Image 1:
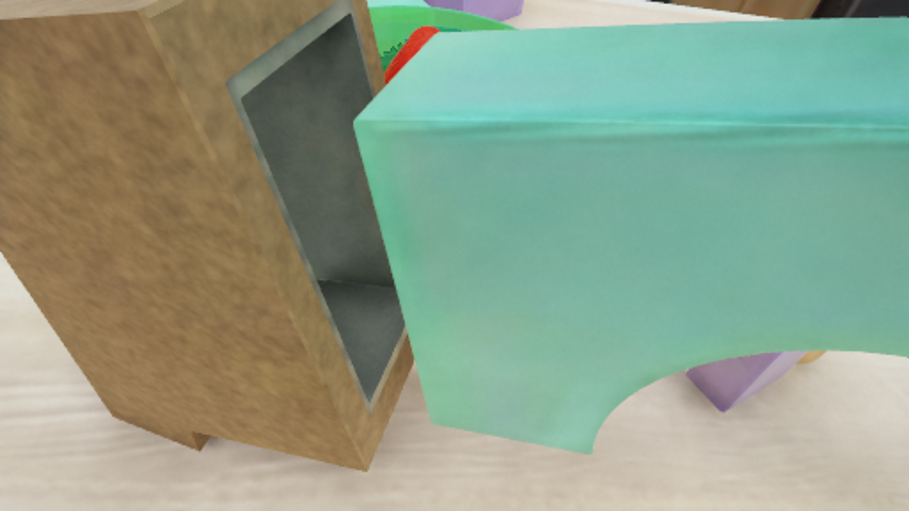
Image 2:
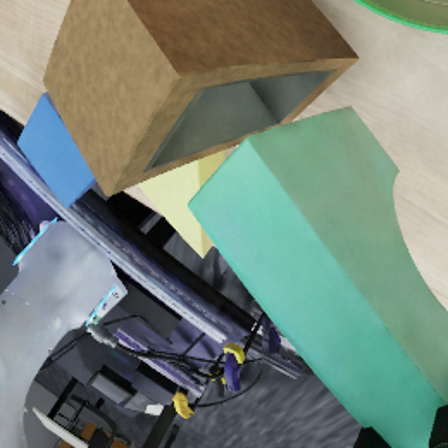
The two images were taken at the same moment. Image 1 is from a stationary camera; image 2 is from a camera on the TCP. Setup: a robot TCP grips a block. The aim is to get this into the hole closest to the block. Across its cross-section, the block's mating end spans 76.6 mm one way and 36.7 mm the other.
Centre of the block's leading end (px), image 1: [430, 246]
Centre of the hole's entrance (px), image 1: [360, 227]
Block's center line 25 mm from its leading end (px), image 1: [549, 258]
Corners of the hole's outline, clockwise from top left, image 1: [240, 98], [350, 10], [421, 291], [369, 404]
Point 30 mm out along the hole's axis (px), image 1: [494, 238]
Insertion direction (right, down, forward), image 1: [-0.95, -0.09, 0.30]
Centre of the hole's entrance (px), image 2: [252, 110]
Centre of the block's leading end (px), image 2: [277, 145]
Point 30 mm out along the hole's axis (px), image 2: [298, 173]
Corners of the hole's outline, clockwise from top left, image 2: [205, 89], [333, 71], [279, 123], [151, 167]
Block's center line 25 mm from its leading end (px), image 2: [317, 198]
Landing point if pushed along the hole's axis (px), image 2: [253, 112]
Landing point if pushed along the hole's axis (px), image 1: [360, 240]
